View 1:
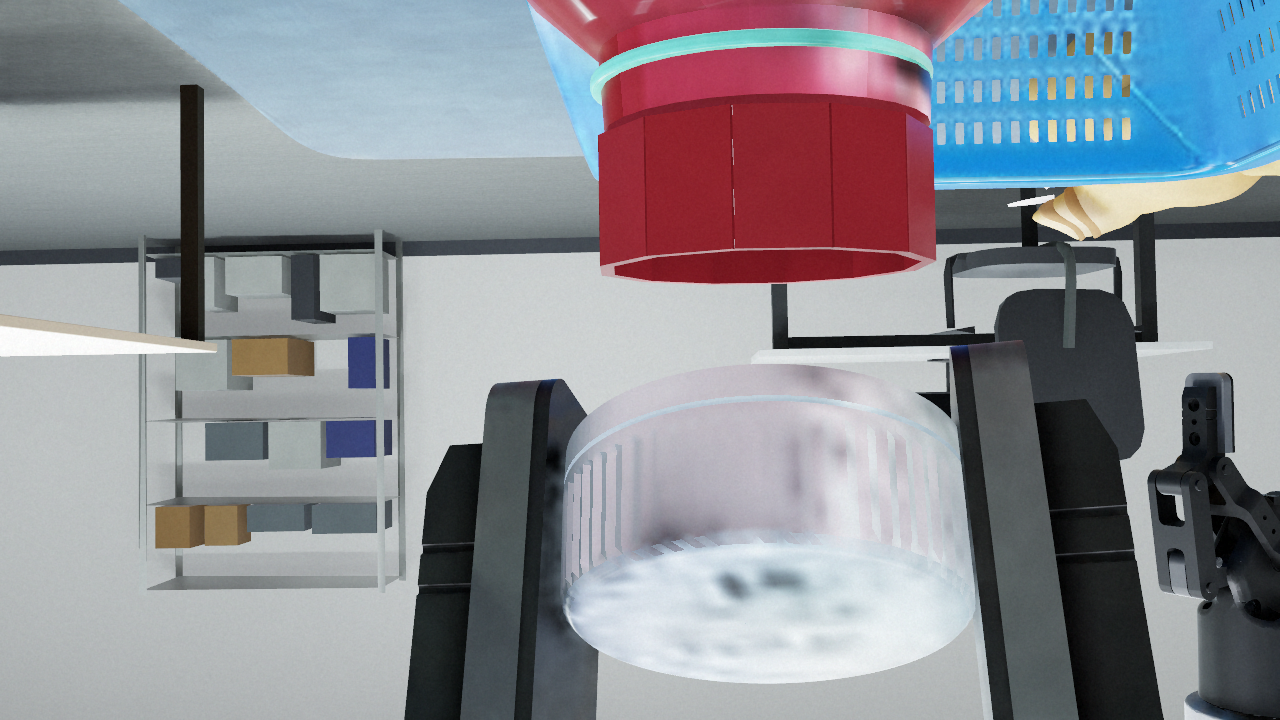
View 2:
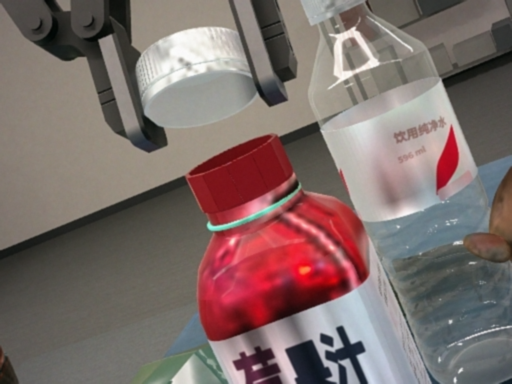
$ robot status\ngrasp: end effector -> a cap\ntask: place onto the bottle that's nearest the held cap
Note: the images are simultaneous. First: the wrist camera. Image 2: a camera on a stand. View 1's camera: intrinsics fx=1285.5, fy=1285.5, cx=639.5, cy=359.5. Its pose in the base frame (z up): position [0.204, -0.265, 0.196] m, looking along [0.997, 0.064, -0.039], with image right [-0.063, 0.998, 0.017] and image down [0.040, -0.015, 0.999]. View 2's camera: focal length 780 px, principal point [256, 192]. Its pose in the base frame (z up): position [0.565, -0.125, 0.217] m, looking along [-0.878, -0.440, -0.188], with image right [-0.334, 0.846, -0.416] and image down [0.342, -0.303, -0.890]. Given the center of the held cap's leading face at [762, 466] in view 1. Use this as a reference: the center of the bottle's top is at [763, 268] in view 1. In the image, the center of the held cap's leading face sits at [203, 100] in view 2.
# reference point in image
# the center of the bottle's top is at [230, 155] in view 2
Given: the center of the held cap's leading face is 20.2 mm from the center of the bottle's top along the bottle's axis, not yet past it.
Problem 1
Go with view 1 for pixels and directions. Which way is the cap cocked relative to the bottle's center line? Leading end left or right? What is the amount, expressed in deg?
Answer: left, 0.3°
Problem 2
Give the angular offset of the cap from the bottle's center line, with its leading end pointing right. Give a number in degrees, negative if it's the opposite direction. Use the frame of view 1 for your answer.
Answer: -0.3
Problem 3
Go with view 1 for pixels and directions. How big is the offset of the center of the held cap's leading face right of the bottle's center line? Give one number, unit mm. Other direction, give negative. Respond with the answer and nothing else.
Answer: -0.5
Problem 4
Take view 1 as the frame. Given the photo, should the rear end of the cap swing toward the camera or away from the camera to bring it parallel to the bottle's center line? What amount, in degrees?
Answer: away, 29.4°
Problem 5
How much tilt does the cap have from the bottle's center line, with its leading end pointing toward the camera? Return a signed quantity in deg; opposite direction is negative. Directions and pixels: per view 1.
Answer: -29.4
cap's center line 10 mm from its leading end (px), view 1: [765, 557]
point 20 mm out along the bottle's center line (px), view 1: [767, 464]
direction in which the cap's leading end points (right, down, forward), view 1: [0.03, -0.85, 0.52]
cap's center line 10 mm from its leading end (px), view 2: [196, 74]
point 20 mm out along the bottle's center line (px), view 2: [204, 100]
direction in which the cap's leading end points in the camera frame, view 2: [0.26, 0.92, -0.30]
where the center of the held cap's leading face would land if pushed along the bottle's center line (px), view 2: [229, 155]
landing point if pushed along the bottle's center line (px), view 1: [758, 268]
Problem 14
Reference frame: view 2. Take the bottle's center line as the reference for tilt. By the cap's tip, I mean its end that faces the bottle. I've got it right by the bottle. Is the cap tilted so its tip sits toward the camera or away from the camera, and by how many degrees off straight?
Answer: Tip toward the camera, 28.1°
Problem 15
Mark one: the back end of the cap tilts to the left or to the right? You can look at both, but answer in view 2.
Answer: right
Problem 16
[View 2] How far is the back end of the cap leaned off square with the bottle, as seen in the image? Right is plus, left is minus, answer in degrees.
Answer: 9.1°
